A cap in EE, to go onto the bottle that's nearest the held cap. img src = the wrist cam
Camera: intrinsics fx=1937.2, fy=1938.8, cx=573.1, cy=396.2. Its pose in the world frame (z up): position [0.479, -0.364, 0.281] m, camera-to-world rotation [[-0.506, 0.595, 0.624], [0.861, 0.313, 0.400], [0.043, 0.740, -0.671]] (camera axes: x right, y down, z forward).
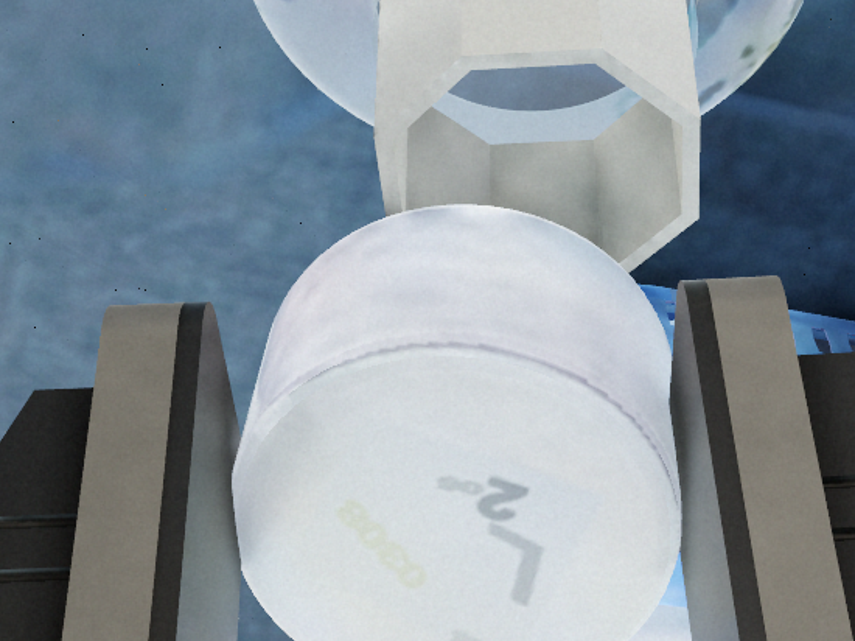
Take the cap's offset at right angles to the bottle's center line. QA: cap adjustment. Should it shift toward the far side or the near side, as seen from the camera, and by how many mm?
Near side, 12.1 mm
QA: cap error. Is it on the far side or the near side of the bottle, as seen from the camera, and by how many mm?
Far side, 12.1 mm
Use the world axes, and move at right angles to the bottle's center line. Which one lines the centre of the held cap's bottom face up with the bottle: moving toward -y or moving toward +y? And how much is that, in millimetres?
-y, 1.0 mm
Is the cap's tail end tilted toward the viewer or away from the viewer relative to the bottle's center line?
Toward
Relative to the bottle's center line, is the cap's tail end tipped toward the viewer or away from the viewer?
Toward
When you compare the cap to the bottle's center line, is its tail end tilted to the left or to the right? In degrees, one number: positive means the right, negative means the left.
-3
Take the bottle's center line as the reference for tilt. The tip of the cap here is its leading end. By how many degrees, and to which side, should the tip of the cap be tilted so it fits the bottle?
3° to the left
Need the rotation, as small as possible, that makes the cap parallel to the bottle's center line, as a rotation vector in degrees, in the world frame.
[-10, 10, 0]
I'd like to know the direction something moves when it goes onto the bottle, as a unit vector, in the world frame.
[0.00, 0.00, -1.00]
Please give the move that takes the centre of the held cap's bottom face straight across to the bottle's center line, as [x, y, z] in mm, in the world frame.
[-13.4, -1.0, 0.0]
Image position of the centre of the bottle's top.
(538, 180)
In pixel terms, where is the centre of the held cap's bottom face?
(470, 376)
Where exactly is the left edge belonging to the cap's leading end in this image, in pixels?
(269, 375)
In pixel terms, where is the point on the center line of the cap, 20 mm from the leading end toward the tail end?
(455, 527)
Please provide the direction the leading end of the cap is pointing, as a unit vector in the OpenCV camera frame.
[0.01, -0.56, 0.83]
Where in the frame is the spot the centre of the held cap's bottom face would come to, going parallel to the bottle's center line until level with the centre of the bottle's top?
(470, 289)
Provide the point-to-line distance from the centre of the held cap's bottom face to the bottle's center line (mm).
13.4 mm
